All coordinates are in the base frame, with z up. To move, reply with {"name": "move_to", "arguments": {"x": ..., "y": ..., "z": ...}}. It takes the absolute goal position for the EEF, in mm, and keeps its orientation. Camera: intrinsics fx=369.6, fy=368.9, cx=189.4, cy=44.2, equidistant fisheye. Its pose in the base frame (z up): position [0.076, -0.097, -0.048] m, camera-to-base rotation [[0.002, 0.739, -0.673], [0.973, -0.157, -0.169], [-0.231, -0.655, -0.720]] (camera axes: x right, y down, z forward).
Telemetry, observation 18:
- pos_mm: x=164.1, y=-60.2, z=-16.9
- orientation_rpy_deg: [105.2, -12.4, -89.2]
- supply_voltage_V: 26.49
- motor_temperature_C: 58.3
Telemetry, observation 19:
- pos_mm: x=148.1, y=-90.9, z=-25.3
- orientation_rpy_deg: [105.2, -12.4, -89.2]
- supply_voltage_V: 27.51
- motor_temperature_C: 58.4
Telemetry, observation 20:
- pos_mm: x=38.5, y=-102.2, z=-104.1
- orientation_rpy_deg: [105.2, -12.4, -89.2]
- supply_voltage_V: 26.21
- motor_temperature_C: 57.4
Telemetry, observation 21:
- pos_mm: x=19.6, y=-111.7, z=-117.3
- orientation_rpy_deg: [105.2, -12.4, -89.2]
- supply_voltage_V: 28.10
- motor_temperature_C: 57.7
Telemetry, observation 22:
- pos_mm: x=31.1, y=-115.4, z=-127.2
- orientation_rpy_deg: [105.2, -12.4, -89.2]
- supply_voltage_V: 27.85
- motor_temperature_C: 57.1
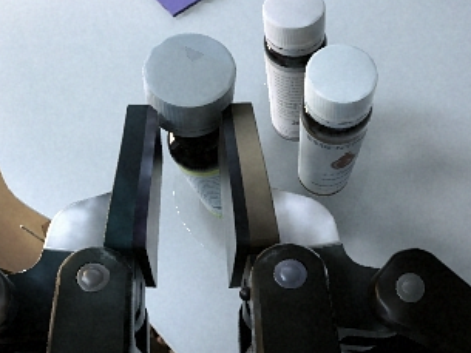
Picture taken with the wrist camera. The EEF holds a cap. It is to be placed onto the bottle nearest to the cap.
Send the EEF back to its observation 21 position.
{"name": "move_to", "arguments": {"x": 19.6, "y": -111.7, "z": -117.3}}

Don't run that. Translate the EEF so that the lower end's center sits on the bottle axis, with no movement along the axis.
{"name": "move_to", "arguments": {"x": 27.9, "y": -117.3, "z": -127.2}}
